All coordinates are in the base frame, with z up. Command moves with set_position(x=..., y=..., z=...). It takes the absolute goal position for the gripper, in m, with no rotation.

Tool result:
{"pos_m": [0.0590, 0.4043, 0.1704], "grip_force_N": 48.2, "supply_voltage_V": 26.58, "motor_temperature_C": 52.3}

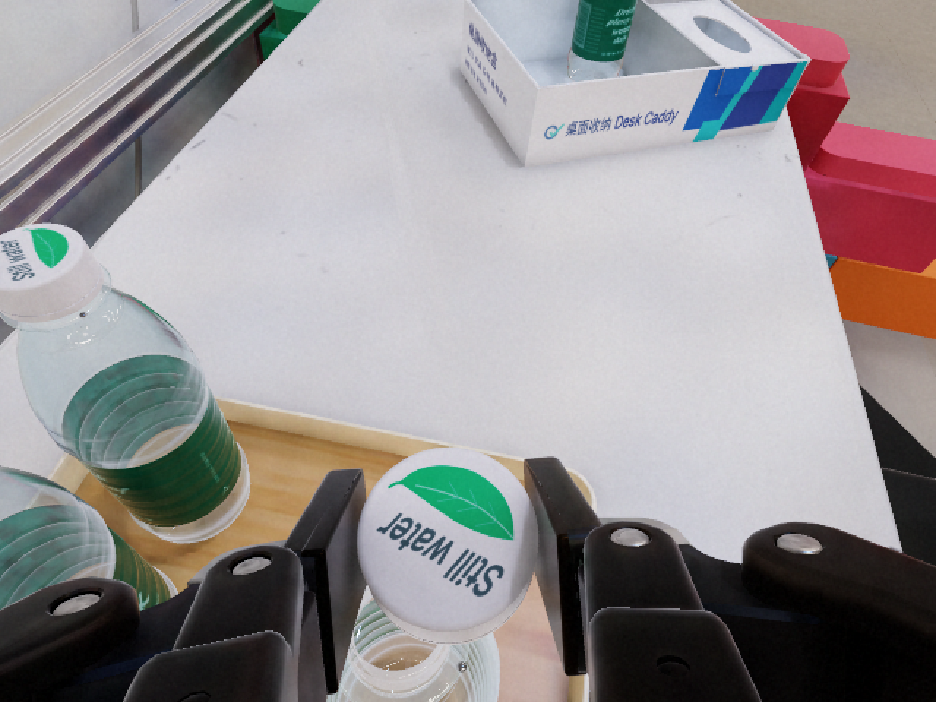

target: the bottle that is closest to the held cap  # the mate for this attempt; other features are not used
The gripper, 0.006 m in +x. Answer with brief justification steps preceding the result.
Now at [0.0590, 0.4043, 0.1704]
Move by [0.0060, 0.0000, 0.0000]
x: 0.0590 + 0.0060 = 0.0650
y: 0.4043 + 0.0000 = 0.4043
z: 0.1704 + 0.0000 = 0.1704
=> set_position(x=0.0650, y=0.4043, z=0.1704)
